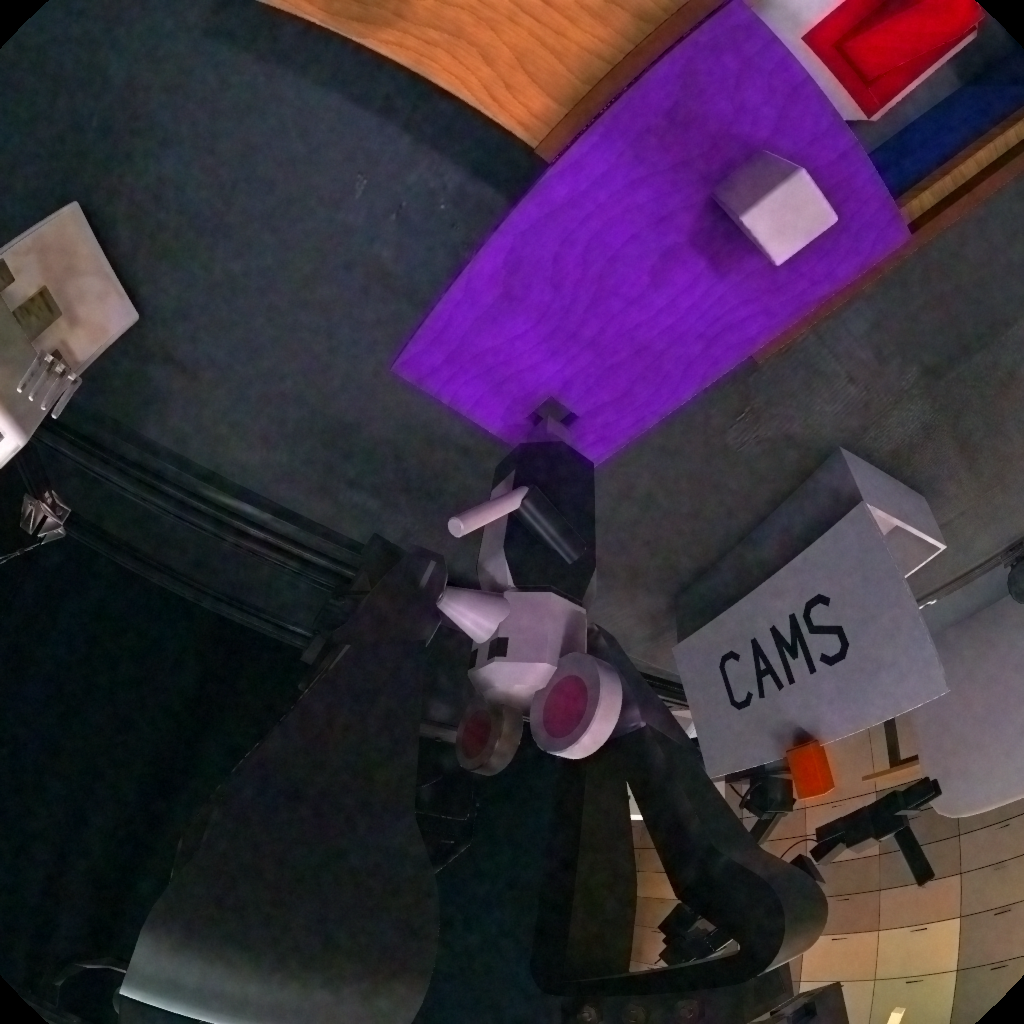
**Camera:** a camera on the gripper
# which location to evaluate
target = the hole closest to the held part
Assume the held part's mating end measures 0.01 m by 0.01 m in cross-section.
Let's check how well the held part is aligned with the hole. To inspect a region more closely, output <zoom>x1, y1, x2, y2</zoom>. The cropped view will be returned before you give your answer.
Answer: <zoom>430, 350, 610, 530</zoom>
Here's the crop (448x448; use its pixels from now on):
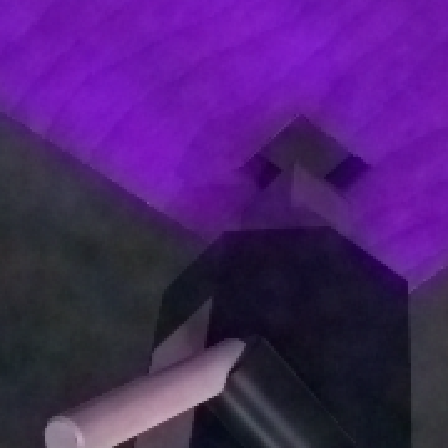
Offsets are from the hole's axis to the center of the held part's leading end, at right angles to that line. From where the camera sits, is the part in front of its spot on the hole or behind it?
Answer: behind
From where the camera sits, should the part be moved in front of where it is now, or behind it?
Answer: in front
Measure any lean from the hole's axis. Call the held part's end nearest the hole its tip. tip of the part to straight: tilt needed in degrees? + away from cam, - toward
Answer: -4°
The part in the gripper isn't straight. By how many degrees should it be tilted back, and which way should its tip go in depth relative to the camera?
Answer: 4°, tip toward the camera
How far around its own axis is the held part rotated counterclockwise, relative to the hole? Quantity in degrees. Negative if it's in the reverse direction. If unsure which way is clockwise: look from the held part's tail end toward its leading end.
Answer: 2
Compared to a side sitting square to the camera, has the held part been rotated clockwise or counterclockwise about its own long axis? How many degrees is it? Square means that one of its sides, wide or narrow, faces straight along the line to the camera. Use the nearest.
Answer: clockwise, 36°
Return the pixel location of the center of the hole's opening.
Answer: (303, 169)
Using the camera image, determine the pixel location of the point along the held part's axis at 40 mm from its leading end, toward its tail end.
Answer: (280, 430)
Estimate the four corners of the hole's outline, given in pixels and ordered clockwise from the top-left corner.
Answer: (237, 170), (298, 116), (370, 168), (307, 219)
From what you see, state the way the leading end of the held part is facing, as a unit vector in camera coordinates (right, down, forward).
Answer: [0.11, -0.72, 0.68]
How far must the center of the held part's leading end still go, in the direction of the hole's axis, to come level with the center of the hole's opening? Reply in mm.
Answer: 1.7 mm
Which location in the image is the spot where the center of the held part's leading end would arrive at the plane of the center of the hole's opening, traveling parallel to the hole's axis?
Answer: (300, 182)
